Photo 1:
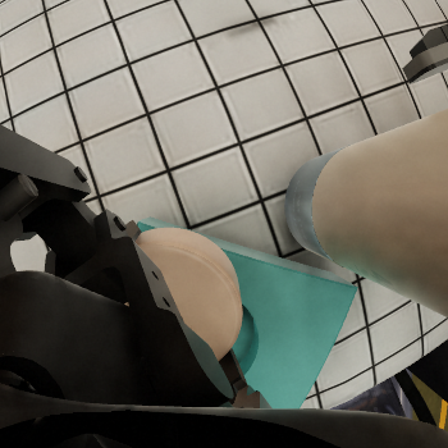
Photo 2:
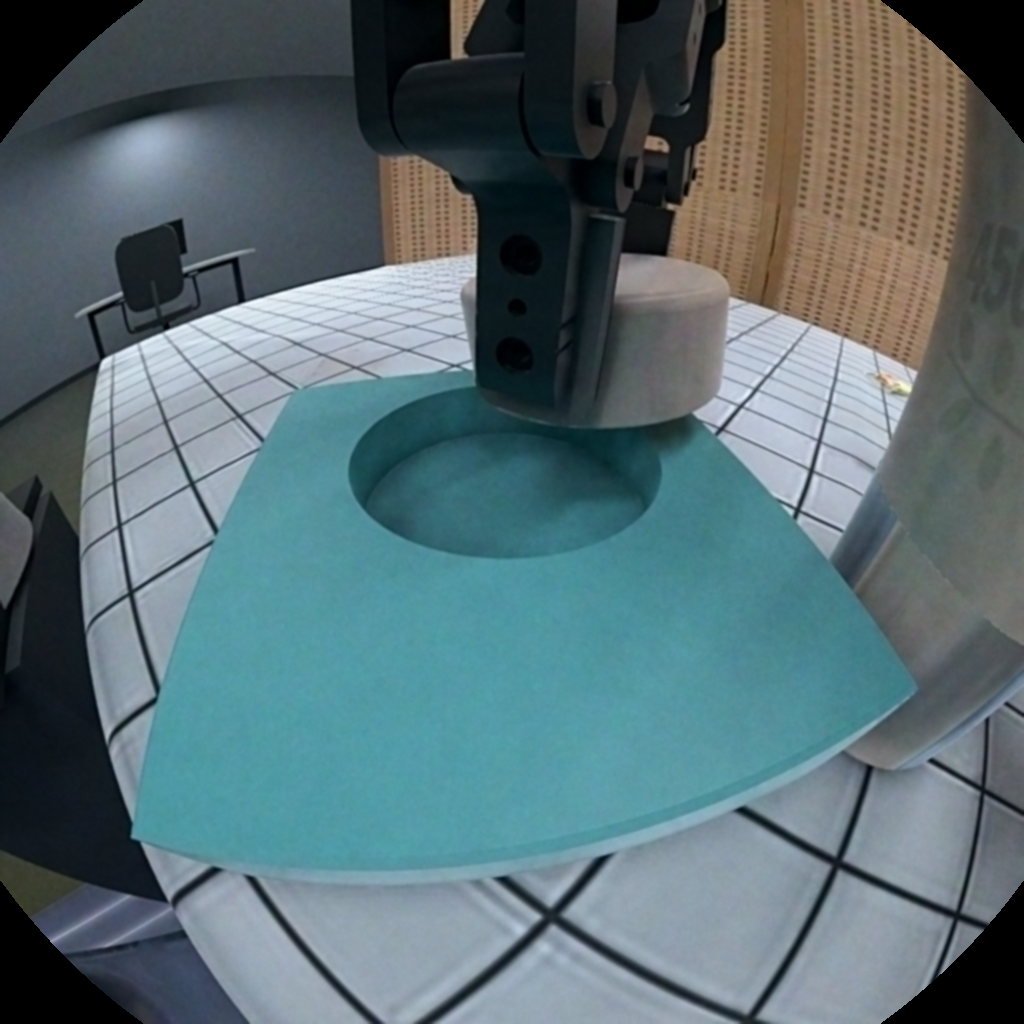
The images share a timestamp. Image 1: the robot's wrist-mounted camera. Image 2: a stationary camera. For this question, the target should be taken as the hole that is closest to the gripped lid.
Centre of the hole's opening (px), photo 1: [194, 346]
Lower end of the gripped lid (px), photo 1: [170, 292]
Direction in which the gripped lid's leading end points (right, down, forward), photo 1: [0.15, -0.08, 0.99]
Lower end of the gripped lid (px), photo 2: [598, 368]
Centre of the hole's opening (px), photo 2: [505, 445]
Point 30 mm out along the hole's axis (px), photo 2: [506, 307]
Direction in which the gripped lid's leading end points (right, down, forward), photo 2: [0.13, 0.75, 0.65]
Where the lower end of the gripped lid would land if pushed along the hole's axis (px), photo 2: [594, 398]
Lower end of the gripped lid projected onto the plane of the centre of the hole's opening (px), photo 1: [172, 287]

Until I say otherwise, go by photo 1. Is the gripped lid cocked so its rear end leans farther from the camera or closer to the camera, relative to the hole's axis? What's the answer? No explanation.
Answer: Farther

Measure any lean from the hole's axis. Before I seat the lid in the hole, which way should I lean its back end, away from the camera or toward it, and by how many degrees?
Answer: Toward the camera, by 8 degrees.

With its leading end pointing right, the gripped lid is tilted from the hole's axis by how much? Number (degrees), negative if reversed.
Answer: +2

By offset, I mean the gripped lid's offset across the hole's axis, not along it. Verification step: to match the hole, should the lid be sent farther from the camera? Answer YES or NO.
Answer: YES

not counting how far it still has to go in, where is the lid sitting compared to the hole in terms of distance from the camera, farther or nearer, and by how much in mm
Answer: nearer, 31 mm

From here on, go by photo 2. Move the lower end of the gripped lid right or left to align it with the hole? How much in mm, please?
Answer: 21 mm left

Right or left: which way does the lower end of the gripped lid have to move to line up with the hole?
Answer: Left
